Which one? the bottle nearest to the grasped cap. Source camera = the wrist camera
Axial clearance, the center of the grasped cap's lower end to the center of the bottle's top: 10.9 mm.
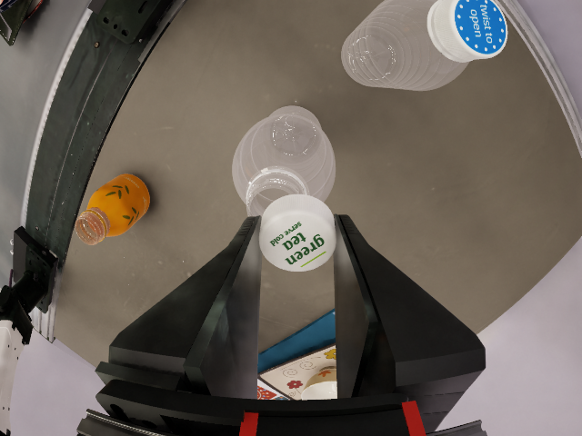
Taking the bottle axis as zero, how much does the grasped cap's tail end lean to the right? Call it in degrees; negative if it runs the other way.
2

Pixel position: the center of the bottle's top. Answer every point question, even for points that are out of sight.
[274, 211]

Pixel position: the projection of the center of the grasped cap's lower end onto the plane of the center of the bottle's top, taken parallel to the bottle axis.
[298, 214]

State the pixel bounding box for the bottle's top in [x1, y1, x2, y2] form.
[247, 185, 301, 235]

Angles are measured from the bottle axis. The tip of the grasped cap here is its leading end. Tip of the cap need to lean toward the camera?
No

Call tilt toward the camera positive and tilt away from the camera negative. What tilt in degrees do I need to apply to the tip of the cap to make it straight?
-7°

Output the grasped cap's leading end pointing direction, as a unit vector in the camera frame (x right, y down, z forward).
[0.02, -0.55, 0.84]

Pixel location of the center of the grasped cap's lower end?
[297, 226]
